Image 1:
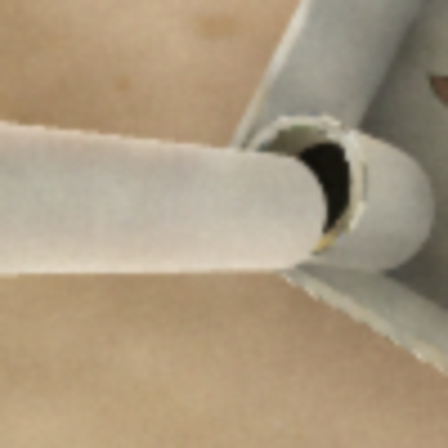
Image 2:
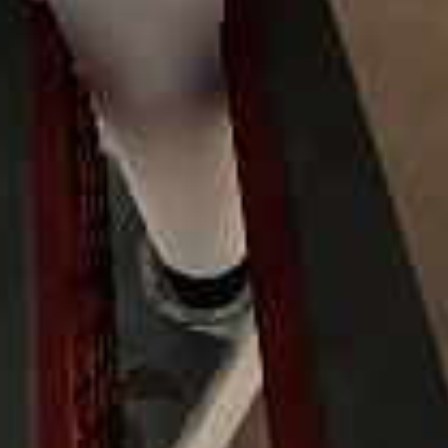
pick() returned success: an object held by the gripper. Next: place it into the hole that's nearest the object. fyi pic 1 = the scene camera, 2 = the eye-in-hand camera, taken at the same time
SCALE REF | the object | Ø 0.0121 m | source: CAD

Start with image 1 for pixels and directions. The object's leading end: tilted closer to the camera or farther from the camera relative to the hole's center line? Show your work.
Leading end at [278, 212]
30 mm back along its center line: [93, 203]
If it were straight, that would be at [138, 175]
The difference has a component of 37.2 px farther from the camera
At about 9.82 px/mm, that's 37.2 / 9.82 = 3.8 mm
Its tail end leans asin(3.8 / 30) = 7° that way, so its leading end points closer to the camera
Answer: Closer
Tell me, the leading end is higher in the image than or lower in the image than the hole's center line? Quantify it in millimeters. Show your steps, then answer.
Leading end at [278, 212], hole at [297, 184]
Gap along the axis ≈ 3.2 mm
Pushed straight in, it lands at [290, 215]
Its miss has a component of 32.0 px down in the image
Scale that way ≈ 9.14 px/mm
Offset = 32.0 / 9.14 = 3.5 mm
Answer: 3.5 mm lower
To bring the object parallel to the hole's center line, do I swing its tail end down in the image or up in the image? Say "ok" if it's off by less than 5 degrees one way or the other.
Up
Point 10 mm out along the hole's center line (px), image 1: [259, 172]
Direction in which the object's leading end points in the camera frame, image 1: [0.49, 0.11, 0.86]
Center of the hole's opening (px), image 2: [201, 259]
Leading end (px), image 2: [202, 228]
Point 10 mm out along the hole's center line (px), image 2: [182, 249]
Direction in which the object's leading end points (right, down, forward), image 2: [0.09, 0.38, 0.92]
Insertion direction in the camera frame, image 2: [0.25, 0.30, 0.92]
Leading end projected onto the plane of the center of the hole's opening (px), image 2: [208, 231]
